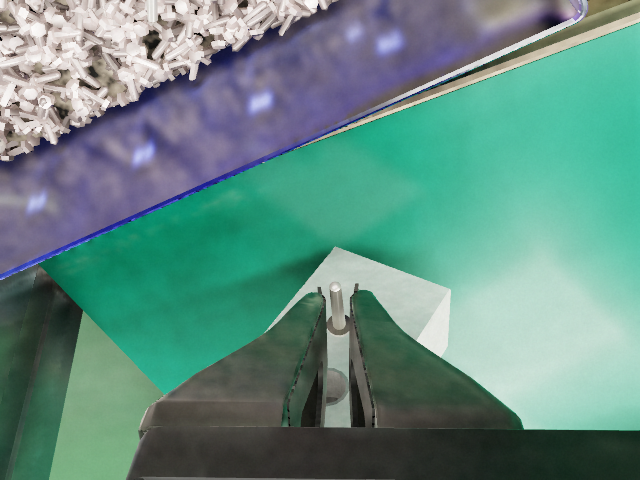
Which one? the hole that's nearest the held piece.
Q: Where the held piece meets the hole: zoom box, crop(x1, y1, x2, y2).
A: crop(210, 240, 450, 480)
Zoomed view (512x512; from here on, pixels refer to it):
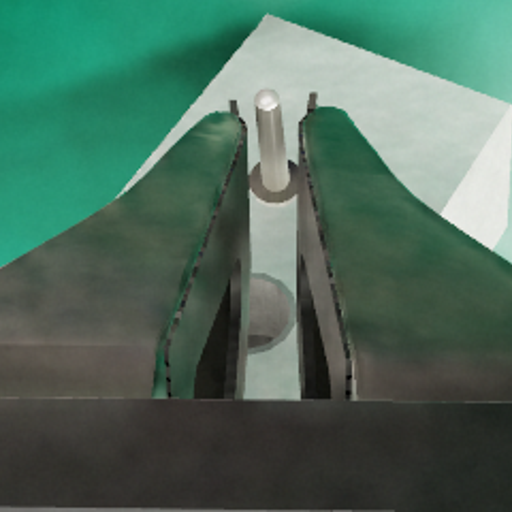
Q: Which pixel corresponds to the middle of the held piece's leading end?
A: (276, 189)
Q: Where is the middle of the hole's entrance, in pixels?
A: (247, 312)
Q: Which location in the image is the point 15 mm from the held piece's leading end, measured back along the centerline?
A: (269, 118)
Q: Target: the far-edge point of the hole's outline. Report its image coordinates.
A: (244, 277)
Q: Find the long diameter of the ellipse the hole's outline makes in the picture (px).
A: 84
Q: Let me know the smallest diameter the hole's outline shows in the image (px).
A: 69
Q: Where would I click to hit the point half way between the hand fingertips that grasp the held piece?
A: (273, 158)
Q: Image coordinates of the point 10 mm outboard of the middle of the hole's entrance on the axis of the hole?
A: (241, 262)
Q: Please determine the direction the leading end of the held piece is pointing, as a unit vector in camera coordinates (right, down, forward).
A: [0.07, 0.59, 0.81]
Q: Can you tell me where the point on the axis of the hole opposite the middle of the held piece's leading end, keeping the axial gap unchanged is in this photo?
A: (232, 193)
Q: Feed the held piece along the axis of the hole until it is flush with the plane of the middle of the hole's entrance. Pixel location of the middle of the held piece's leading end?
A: (288, 308)
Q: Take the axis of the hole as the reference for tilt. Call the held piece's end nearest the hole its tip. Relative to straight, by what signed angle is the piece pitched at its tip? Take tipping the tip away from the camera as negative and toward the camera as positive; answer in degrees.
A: -10.3°
